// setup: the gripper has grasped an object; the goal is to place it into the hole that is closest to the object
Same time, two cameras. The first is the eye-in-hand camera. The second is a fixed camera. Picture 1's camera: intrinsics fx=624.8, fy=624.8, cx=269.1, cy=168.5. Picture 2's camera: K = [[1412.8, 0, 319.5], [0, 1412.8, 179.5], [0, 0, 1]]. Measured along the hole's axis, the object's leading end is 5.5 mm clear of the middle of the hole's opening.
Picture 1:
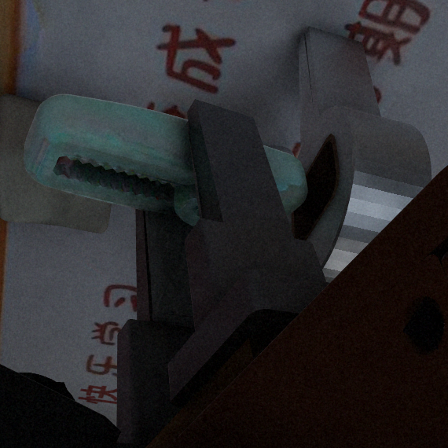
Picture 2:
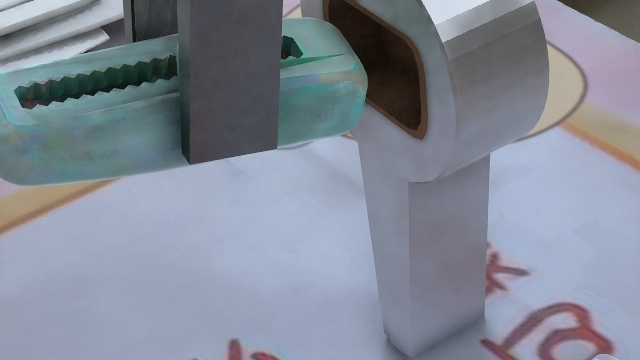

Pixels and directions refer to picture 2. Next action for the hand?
Tilt the object's back end 12.9° down in the image and 2.4° toward the camera, pivoting on its leading end. Roll it 7.1° counterclockwise, as seen from its back end. Move the object 2.0 mm away from the camera. Then push it straight in.

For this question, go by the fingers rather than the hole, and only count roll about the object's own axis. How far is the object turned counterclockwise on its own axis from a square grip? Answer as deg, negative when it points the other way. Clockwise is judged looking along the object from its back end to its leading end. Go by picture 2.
-11.3
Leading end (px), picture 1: (293, 197)
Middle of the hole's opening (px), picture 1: (313, 193)
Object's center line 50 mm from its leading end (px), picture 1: (115, 154)
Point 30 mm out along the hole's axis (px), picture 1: (208, 169)
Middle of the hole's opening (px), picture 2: (373, 62)
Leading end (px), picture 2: (352, 68)
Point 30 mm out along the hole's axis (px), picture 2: (240, 122)
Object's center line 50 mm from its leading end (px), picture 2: (94, 115)
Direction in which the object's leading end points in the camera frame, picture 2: [0.91, -0.19, 0.37]
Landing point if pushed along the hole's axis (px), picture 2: (376, 57)
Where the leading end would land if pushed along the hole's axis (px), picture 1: (311, 201)
